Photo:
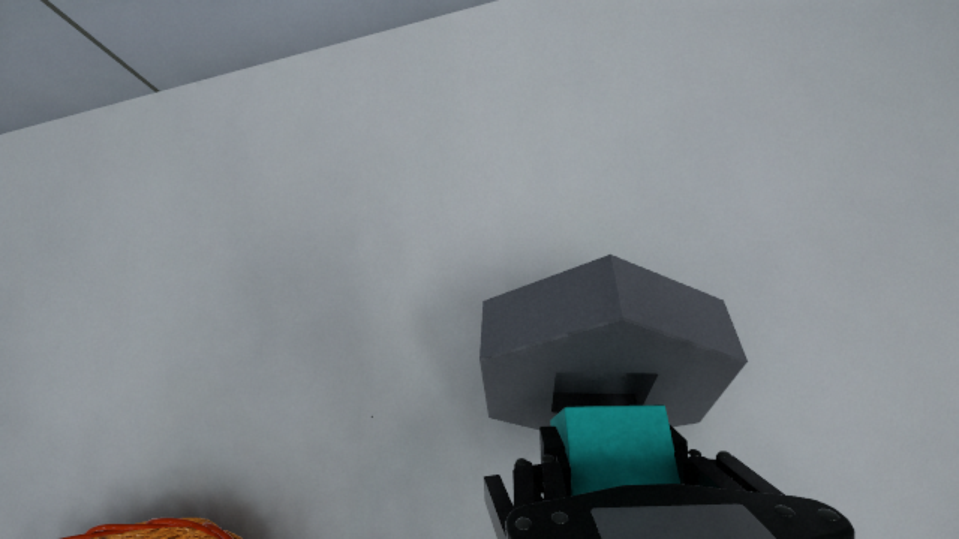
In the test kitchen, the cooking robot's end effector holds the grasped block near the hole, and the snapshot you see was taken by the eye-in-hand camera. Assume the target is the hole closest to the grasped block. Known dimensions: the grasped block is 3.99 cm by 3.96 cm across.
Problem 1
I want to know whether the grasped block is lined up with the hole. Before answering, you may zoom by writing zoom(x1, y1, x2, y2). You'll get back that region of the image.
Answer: zoom(510, 330, 710, 530)
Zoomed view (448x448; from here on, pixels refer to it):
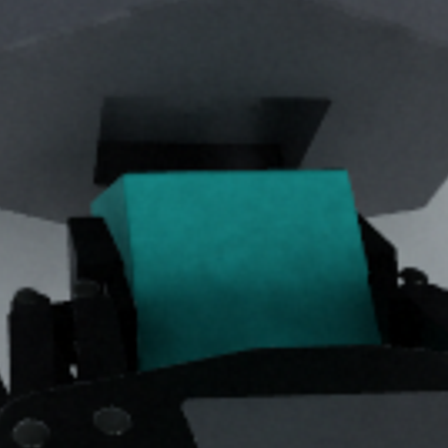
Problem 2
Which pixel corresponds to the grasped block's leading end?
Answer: [207, 185]
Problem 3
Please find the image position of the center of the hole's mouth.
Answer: [202, 146]
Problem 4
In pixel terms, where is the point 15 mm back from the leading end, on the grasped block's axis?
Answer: [218, 269]
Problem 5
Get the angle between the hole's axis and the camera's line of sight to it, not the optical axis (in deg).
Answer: 65.3
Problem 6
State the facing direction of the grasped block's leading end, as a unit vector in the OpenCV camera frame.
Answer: [-0.02, -0.90, 0.44]
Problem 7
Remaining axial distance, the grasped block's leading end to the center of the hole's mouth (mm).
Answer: 8 mm
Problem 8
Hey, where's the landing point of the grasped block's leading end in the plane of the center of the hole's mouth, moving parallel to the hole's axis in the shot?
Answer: [201, 146]
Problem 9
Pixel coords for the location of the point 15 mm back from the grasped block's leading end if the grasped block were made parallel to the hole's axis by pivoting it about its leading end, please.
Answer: [218, 265]
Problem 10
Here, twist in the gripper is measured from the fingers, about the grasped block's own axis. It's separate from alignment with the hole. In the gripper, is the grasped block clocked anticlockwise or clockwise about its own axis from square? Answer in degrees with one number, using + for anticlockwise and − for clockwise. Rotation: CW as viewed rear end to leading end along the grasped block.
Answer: -2.1
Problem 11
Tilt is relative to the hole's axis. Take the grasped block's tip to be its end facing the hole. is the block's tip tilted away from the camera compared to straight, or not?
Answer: no
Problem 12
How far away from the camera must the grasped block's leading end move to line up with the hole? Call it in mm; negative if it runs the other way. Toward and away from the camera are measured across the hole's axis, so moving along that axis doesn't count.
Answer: 0
